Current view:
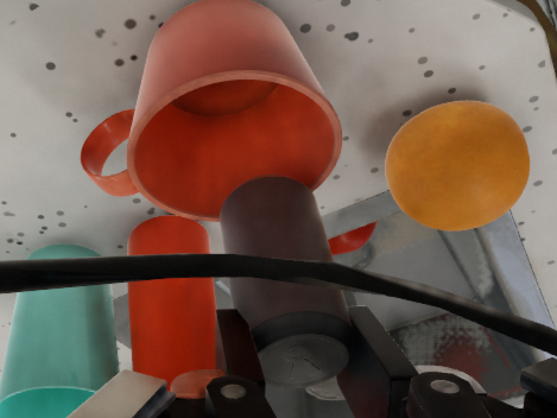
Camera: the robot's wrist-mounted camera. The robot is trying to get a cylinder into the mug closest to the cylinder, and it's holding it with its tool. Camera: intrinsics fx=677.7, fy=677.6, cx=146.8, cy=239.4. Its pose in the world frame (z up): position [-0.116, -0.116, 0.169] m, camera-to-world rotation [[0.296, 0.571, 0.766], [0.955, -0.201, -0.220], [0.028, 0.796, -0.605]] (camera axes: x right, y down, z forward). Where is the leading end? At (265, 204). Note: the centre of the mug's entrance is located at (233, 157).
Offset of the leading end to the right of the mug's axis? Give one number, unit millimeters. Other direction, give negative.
6.8
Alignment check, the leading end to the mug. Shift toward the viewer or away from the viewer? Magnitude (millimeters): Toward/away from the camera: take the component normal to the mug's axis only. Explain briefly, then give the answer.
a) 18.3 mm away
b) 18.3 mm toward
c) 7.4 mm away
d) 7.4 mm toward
Leading end at (265, 204), mug at (233, 157)
Gap along the axis ≈ 3.3 mm
Pushed straight in, it lands at (264, 195)
Its miss has a component of 43.4 px away from the viewer
Scale that way ≈ 2.37 px/mm
Offset = 43.4 / 2.37 = 18.3 mm
Answer: b
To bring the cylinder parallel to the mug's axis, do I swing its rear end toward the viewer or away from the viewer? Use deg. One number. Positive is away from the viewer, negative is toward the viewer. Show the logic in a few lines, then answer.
If it were straight, the cylinder would be seen about 51° from end-on
It's seen about 44° from end-on
Its rear end leans 51 - 44 = 7° toward the viewer, so its leading end points away from the viewer
Answer: 7
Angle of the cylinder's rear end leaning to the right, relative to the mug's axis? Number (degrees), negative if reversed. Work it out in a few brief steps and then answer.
Leading end at (265, 204)
50 mm back along its center line: (296, 347)
If it were straight, that would be at (293, 361)
The difference has a component of 5.0 px to the right
At about 4.24 px/mm, that's 5.0 / 4.24 = 1.2 mm
Its rear end leans asin(1.2 / 50) = 1° that way, so its leading end points to the left
Answer: 1
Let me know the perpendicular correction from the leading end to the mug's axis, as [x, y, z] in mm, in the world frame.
[-18.8, -5.4, 0.0]
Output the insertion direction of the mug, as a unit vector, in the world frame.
[0.00, 0.00, -1.00]
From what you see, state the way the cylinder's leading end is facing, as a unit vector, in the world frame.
[0.12, -0.03, -0.99]
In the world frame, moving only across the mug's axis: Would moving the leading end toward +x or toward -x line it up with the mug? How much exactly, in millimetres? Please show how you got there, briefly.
Move to the right ≈ -6.8 mm, along [0.08, 1.00, 0.00]
Move away from the viewer ≈ -18.4 mm, along [1.00, -0.08, 0.00]
x: -6.8 × 0.08 + -18.4 × 1.0 = -18.9 mm
Answer: -x, 18.9 mm
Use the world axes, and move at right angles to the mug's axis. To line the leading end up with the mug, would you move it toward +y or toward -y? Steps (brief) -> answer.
Move to the right ≈ -6.8 mm, along [0.08, 1.00, 0.00]
Move away from the viewer ≈ -18.4 mm, along [1.00, -0.08, 0.00]
y: -6.8 × 1.0 + -18.4 × -0.08 = -5.3 mm
Answer: -y
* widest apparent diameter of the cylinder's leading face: 87 px
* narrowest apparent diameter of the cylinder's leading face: 61 px
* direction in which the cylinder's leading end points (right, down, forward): [-0.02, -0.71, 0.70]
